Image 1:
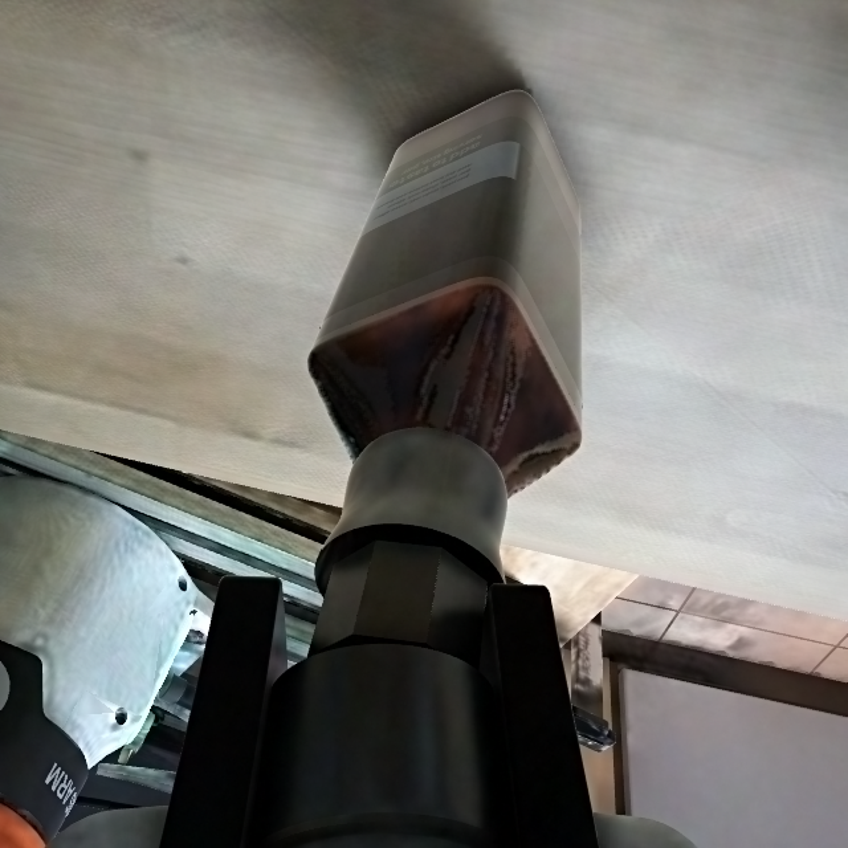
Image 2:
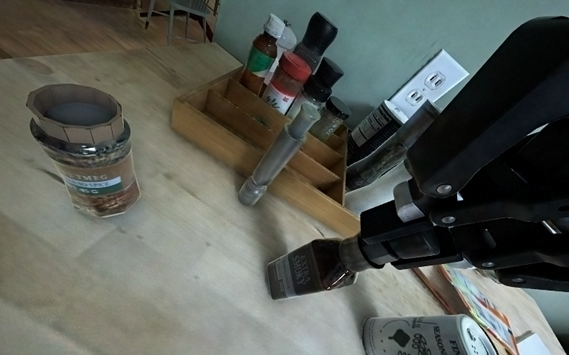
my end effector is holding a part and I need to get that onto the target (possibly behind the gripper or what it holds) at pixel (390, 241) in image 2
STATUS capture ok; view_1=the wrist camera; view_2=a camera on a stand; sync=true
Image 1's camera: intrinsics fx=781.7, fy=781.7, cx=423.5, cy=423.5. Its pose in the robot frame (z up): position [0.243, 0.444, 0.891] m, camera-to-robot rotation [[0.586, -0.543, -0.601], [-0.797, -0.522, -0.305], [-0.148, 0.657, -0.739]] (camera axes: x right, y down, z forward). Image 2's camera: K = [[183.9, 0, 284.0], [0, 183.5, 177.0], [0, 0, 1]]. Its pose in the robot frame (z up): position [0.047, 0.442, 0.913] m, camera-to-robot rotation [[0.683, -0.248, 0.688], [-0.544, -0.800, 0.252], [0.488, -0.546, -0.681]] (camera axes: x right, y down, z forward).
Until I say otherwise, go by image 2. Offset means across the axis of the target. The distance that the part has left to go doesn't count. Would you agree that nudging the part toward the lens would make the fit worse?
No
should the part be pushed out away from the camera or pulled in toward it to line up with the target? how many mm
pulled in toward the camera, 1 mm
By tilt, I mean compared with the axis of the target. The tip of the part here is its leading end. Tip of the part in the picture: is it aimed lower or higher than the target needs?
higher
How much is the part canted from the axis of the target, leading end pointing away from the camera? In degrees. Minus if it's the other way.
-8
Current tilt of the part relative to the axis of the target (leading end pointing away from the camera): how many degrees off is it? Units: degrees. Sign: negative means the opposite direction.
-8
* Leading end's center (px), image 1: [383, 707]
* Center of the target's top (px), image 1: [391, 686]
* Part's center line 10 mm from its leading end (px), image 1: [381, 794]
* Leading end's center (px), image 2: [395, 236]
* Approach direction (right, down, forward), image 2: [-0.49, 0.55, 0.68]
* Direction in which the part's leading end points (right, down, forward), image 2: [-0.62, 0.45, 0.64]
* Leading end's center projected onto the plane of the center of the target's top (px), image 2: [389, 238]
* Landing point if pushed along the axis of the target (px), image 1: [389, 676]
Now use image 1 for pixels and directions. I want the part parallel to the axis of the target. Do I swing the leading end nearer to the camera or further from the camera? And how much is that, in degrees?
1° nearer
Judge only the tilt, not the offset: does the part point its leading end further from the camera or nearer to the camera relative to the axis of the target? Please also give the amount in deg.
1° further
